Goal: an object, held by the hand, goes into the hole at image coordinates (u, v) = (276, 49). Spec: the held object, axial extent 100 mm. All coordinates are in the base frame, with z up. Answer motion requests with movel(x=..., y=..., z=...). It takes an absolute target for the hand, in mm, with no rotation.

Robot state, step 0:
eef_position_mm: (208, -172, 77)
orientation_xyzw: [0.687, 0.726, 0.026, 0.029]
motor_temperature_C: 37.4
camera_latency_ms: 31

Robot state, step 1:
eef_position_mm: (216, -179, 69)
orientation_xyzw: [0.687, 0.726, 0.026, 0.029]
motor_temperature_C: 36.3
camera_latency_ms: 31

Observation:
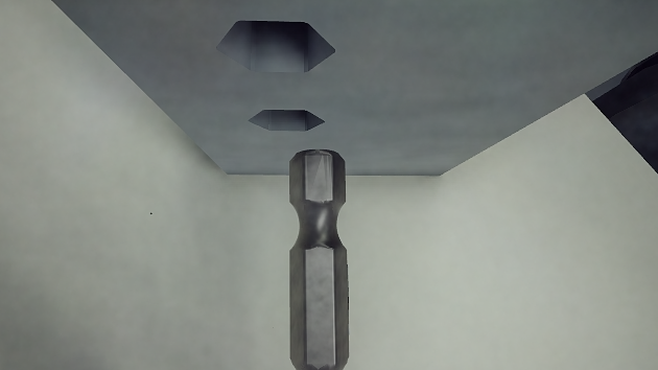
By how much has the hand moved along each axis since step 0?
(8, -7, -8)
